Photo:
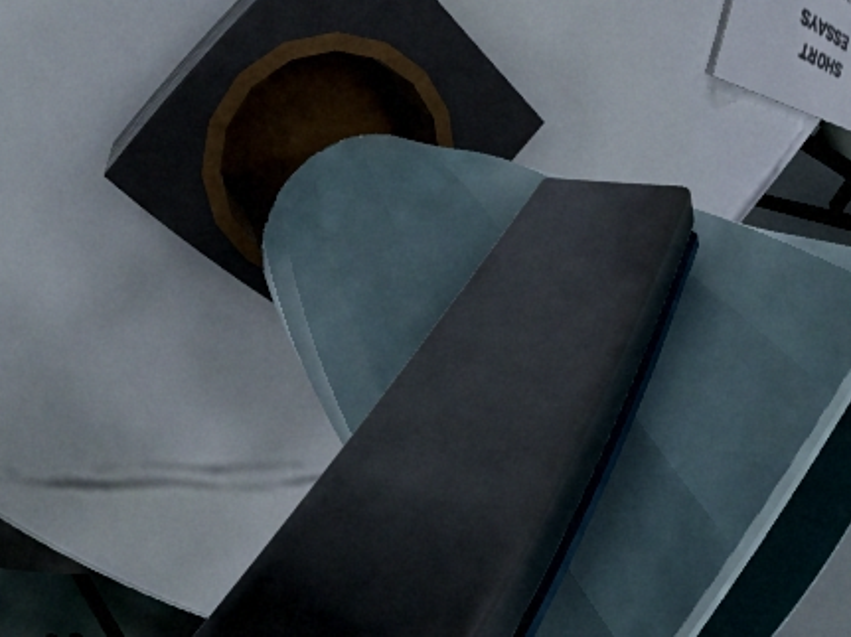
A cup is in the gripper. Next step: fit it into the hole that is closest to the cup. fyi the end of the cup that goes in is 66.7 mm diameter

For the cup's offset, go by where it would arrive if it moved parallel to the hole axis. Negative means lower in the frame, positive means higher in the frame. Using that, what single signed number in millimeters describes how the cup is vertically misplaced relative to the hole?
-11.0 mm
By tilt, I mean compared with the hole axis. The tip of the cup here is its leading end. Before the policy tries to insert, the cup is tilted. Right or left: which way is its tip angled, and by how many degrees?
Left, 9.5 degrees
